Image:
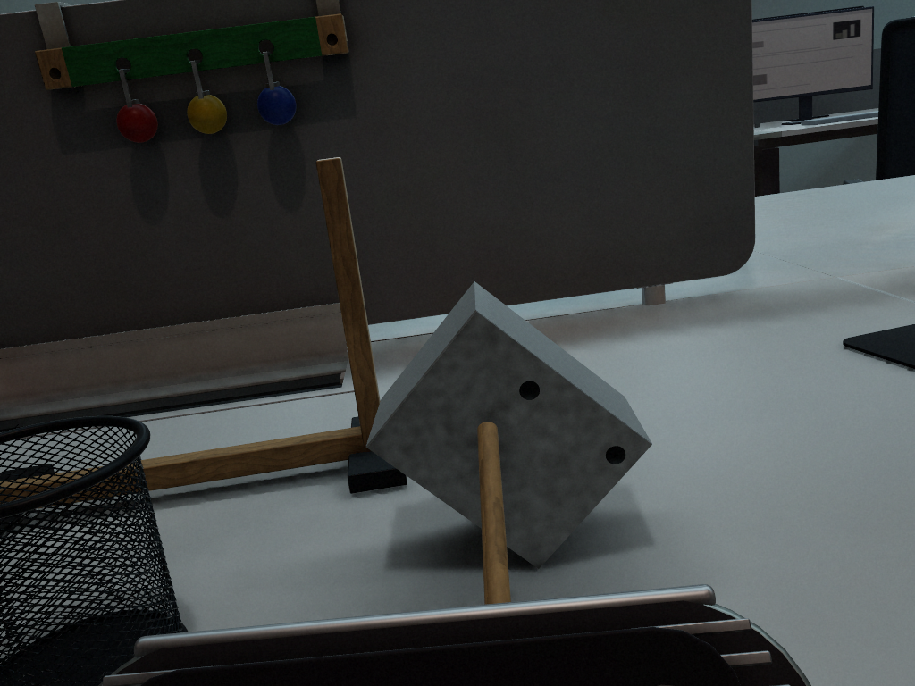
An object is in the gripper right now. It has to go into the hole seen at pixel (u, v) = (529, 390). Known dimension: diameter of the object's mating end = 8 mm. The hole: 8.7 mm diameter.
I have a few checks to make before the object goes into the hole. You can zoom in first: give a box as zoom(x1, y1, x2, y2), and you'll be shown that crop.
zoom(390, 310, 580, 500)
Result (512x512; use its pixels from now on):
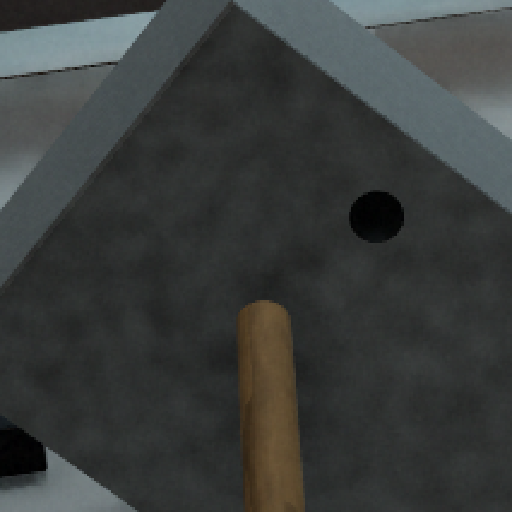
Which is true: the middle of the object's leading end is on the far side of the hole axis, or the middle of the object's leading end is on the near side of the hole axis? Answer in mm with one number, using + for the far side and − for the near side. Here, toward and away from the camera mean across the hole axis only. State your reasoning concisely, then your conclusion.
Leading end at (263, 317), hole at (376, 216)
Gap along the axis ≈ 30.2 mm
Pushed straight in, it lands at (258, 247)
Its miss has a component of 12.9 px to the far side
Scale that way ≈ 5.92 px/mm
Offset = 12.9 / 5.92 = 2.2 mm
Answer: 2.2
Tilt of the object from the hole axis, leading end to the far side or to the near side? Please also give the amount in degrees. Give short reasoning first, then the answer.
If it were straight, the object would be seen about 22° from end-on
It's seen about 39° from end-on
Its tail end leans 39 - 22 = 17° to the far side, so its leading end points to the near side
Answer: Near side, 17°
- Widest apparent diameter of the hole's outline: 55 px
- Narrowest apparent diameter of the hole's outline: 52 px
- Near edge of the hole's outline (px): (372, 191)
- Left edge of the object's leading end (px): (235, 320)
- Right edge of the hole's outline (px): (403, 213)
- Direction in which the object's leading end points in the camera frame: [-0.01, -0.54, 0.84]
